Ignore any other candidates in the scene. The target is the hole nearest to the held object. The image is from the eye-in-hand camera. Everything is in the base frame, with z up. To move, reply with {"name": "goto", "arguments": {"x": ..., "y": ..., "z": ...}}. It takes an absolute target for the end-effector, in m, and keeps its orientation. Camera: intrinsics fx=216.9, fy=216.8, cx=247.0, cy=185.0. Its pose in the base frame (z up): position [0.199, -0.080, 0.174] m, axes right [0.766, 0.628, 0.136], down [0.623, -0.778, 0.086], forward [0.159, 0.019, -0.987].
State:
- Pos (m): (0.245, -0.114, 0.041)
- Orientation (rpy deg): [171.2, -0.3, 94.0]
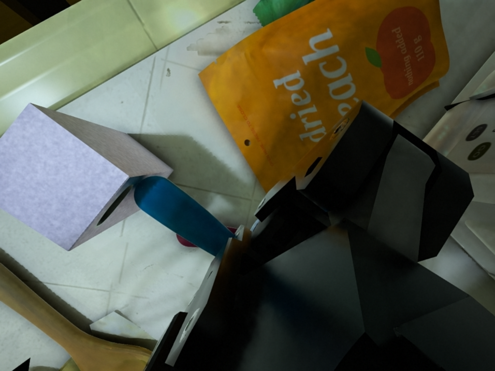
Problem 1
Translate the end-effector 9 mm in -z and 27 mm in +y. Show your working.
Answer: Now at (0.245, -0.114, 0.041)
Move by (0.000, 0.027, -0.009)
x: 0.245 + 0.000 = 0.245
y: -0.114 + 0.027 = -0.087
z: 0.041 - 0.009 = 0.032
So: {"name": "goto", "arguments": {"x": 0.245, "y": -0.087, "z": 0.032}}
